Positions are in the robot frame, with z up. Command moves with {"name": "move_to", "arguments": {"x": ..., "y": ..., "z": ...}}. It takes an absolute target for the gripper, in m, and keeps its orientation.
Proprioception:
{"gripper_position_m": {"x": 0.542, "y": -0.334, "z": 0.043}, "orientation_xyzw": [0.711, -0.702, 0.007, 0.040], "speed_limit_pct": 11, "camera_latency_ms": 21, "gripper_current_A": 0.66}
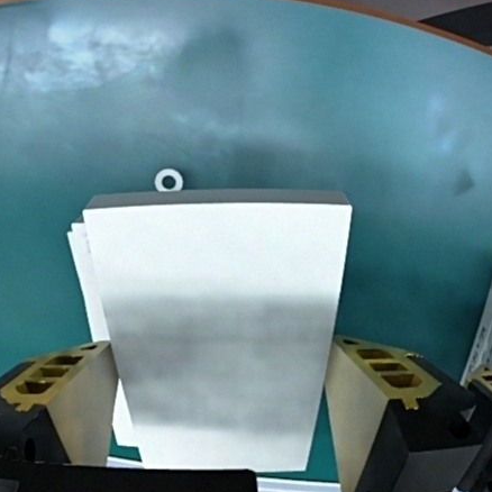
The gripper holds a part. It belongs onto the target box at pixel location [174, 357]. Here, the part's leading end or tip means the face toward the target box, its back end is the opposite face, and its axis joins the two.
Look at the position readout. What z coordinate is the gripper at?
0.043 m
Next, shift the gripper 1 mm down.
{"name": "move_to", "arguments": {"x": 0.542, "y": -0.334, "z": 0.042}}
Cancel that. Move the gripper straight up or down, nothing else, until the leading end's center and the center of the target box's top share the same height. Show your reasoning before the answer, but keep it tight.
Now at {"x": 0.542, "y": -0.334, "z": 0.043}
Move by {"x": 0.000, "y": 0.000, "z": -0.021}
x: 0.542 + 0.000 = 0.542
y: -0.334 + 0.000 = -0.334
z: 0.043 - 0.021 = 0.022
=> {"name": "move_to", "arguments": {"x": 0.542, "y": -0.334, "z": 0.022}}
